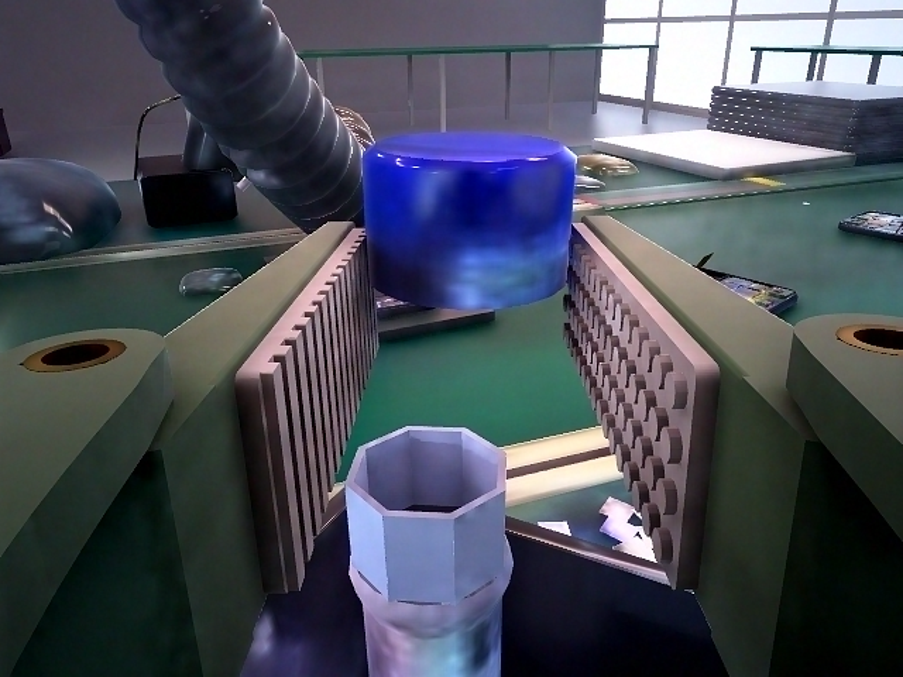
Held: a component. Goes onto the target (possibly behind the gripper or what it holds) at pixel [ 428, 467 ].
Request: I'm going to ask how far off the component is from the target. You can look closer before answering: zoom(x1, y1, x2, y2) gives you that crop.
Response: zoom(230, 100, 760, 630)
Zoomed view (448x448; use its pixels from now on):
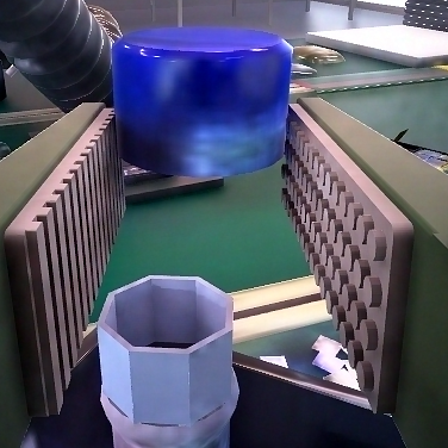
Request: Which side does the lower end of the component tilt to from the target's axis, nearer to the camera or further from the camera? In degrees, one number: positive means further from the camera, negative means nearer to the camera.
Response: 0
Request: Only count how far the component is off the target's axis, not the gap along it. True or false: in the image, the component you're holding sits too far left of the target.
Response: False
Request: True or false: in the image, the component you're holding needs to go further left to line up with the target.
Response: True
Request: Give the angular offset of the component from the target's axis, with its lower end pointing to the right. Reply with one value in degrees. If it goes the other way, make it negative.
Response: -1
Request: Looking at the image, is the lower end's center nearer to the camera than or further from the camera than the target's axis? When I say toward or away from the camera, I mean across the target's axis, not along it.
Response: Further
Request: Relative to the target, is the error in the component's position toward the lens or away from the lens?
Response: Away from the lens
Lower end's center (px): (200, 146)
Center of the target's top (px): (167, 310)
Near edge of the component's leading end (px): (203, 177)
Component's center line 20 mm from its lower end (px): (201, 46)
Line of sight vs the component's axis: 71°
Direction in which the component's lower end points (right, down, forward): [0.00, 0.91, 0.41]
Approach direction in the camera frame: [0.01, 0.91, 0.41]
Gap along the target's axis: 0.0308 m
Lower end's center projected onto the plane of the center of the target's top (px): (200, 276)
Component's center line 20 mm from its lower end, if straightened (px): (199, 46)
